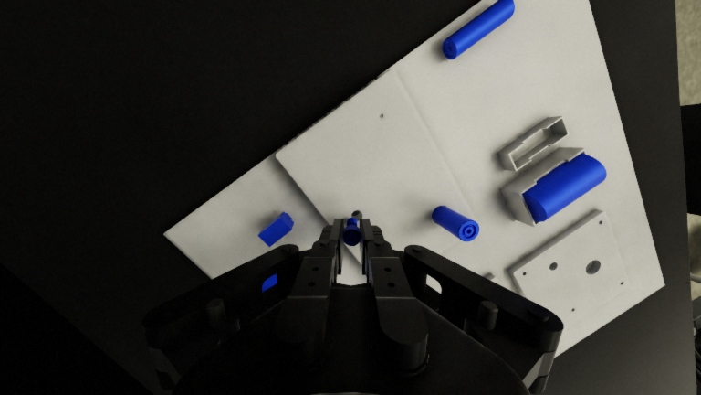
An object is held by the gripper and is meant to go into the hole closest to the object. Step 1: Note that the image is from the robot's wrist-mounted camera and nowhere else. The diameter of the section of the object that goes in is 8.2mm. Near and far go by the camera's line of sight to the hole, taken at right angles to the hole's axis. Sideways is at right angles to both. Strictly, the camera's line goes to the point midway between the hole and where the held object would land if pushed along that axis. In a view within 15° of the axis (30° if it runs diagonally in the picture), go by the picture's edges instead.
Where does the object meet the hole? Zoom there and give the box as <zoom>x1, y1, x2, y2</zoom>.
<zoom>300, 170, 400, 270</zoom>
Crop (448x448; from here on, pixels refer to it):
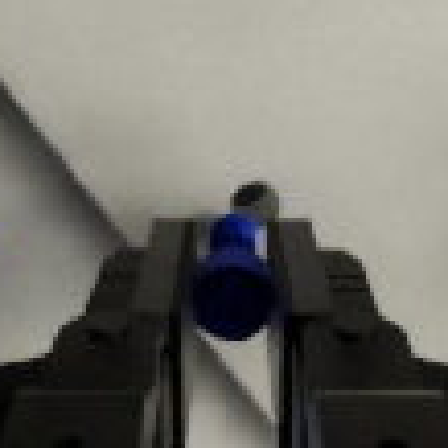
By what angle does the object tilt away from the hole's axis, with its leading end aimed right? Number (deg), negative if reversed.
8.0
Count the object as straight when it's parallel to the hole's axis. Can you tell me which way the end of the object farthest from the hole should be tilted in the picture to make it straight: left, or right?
Right
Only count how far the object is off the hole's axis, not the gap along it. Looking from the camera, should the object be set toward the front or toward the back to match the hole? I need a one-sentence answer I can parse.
It should be set toward the front.
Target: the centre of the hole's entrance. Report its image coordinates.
(255, 206)
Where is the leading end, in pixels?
(232, 234)
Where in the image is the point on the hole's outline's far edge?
(264, 228)
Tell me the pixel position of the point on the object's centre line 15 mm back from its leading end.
(232, 268)
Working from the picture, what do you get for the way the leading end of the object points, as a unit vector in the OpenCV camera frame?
[0.01, -0.27, 0.96]
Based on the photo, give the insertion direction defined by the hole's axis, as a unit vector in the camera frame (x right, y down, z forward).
[-0.13, -0.24, 0.96]
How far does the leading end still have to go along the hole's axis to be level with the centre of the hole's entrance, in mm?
0.7 mm
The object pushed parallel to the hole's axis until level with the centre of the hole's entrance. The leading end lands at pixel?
(232, 232)
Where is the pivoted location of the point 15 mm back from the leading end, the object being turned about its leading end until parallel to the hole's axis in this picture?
(244, 265)
